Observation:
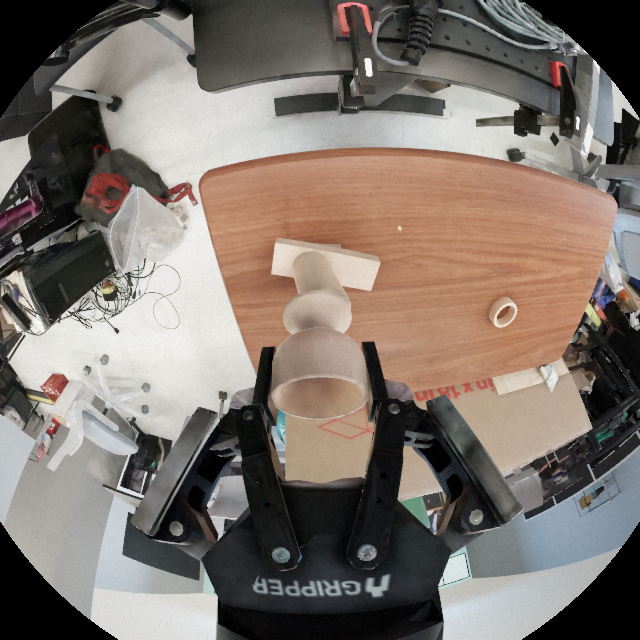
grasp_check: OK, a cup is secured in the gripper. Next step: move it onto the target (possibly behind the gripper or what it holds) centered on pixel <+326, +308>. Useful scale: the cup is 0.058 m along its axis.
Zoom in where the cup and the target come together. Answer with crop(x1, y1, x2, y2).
crop(210, 240, 430, 460)
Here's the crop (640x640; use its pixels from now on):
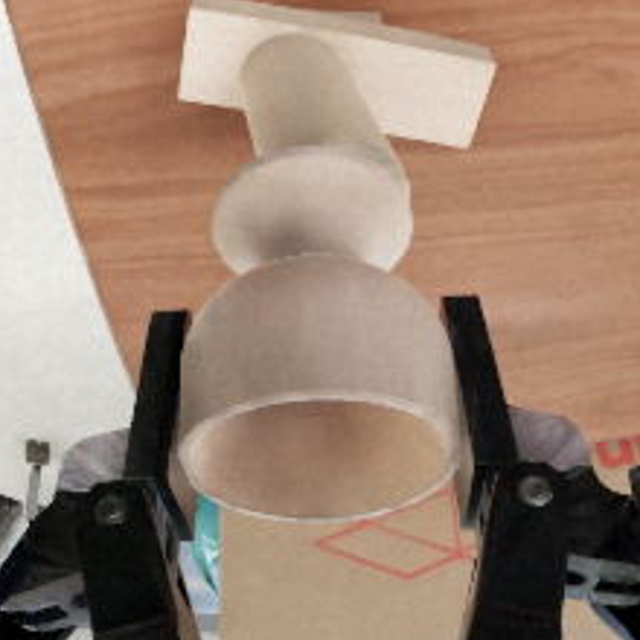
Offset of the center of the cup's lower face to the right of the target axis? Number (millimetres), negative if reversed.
-6
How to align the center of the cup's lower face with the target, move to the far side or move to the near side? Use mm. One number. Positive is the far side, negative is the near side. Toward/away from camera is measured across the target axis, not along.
2
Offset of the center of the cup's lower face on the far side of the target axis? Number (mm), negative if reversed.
-2
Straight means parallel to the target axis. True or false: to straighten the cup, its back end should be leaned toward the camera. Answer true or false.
true
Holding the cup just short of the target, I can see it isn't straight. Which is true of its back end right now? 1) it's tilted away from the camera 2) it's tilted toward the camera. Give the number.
1
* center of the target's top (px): [339, 198]
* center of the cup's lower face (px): [311, 219]
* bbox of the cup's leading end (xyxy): [213, 142, 409, 283]
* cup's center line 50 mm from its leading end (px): [318, 428]
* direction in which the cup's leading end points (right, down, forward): [-0.03, -0.71, 0.70]
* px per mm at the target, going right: 4.5
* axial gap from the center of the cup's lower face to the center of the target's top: 10 mm
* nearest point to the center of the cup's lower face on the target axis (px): [341, 224]
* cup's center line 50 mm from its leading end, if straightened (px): [317, 401]
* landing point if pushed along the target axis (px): [311, 193]
